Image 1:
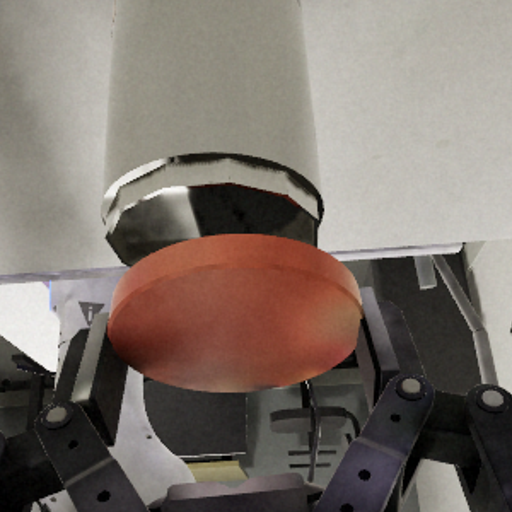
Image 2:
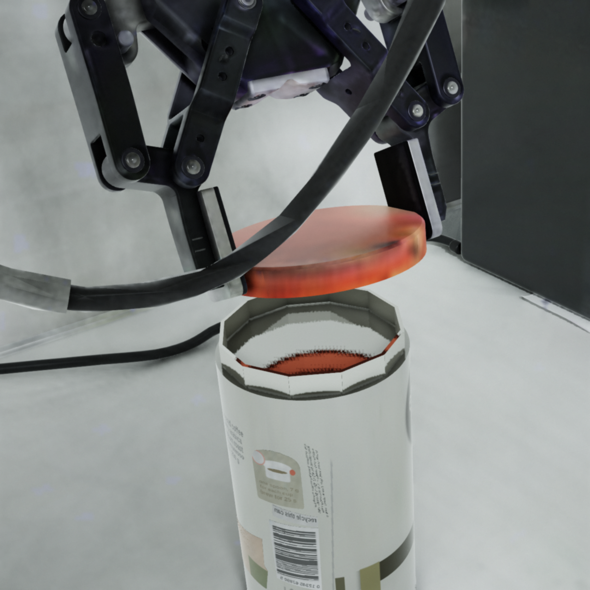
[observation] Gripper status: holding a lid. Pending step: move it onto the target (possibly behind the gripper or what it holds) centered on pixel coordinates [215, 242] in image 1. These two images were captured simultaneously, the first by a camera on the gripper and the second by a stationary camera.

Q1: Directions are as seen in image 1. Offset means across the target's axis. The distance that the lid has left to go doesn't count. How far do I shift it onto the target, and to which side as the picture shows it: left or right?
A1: 6 mm to the left

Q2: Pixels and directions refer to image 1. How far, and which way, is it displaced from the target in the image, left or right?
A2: 6 mm right

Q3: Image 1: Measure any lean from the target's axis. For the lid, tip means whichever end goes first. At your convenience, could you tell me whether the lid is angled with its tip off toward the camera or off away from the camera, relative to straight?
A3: Away
